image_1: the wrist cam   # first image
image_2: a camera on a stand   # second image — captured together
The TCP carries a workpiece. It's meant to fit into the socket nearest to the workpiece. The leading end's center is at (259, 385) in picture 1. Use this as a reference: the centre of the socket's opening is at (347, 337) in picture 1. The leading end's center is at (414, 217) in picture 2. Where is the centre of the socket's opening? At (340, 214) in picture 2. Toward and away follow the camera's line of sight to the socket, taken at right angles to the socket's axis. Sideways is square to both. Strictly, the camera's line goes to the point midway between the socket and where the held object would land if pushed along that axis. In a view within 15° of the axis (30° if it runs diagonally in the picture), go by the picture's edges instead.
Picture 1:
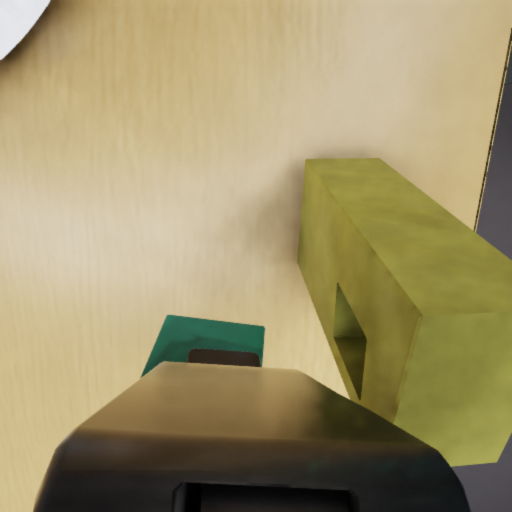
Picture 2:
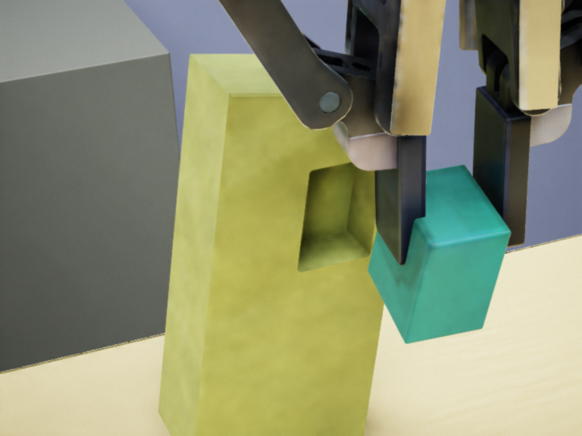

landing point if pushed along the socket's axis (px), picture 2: (367, 173)
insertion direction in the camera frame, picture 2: [-0.36, -0.40, 0.85]
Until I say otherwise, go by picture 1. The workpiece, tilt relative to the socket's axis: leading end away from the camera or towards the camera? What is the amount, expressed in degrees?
towards, 5 degrees
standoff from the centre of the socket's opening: 32.3 mm
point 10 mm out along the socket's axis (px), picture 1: (319, 339)
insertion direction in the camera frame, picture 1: [0.99, -0.03, 0.10]
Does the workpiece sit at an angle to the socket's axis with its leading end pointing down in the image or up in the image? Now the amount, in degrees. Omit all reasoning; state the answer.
down, 10 degrees
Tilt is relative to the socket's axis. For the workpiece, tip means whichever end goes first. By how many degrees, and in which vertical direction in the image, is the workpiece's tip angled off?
10° down
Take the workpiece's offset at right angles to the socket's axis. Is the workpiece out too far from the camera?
No
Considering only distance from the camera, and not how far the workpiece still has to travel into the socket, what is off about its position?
It is too close to the camera
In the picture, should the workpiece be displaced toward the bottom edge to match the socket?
No
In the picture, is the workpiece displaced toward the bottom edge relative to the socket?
Yes
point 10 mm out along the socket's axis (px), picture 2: (354, 228)
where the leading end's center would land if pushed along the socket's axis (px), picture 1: (356, 378)
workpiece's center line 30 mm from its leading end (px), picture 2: (455, 282)
